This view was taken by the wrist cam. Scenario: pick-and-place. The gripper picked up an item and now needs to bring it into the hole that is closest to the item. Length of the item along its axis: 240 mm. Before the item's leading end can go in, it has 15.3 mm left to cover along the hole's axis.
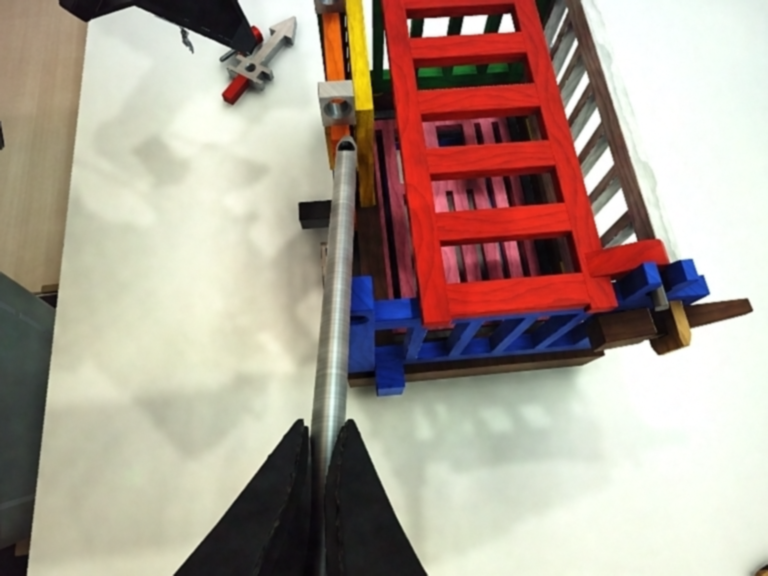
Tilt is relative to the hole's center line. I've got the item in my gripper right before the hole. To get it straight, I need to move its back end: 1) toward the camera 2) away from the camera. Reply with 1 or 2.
2
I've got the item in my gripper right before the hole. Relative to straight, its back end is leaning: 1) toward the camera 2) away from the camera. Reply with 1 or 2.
1
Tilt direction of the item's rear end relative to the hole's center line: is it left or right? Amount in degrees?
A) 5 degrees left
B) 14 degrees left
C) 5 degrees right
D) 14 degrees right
A
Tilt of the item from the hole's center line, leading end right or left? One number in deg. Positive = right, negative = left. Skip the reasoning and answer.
+5
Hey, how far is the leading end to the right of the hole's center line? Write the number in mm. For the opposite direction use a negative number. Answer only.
+2.9
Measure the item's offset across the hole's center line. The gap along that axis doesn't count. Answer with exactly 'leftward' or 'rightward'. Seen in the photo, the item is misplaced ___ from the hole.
rightward
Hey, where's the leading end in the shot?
[347, 139]
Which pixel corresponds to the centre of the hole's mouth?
[337, 108]
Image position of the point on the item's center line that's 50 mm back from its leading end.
[341, 226]
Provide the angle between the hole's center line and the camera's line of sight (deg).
49 degrees
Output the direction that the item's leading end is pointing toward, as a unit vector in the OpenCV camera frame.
[-0.01, -0.76, 0.65]
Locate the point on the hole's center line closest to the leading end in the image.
[340, 140]
